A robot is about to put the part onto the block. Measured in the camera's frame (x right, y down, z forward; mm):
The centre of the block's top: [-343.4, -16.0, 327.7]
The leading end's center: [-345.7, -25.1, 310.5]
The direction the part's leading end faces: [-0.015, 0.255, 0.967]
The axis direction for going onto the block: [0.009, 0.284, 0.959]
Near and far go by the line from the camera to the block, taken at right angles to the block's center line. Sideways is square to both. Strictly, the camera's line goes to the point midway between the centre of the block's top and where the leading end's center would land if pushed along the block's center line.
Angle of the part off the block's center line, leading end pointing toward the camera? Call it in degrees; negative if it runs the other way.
-2
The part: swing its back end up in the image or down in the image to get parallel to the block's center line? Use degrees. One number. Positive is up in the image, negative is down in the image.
1
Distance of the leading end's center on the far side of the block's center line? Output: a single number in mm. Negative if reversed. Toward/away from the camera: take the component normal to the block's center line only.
3.2
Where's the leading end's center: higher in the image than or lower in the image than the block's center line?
higher
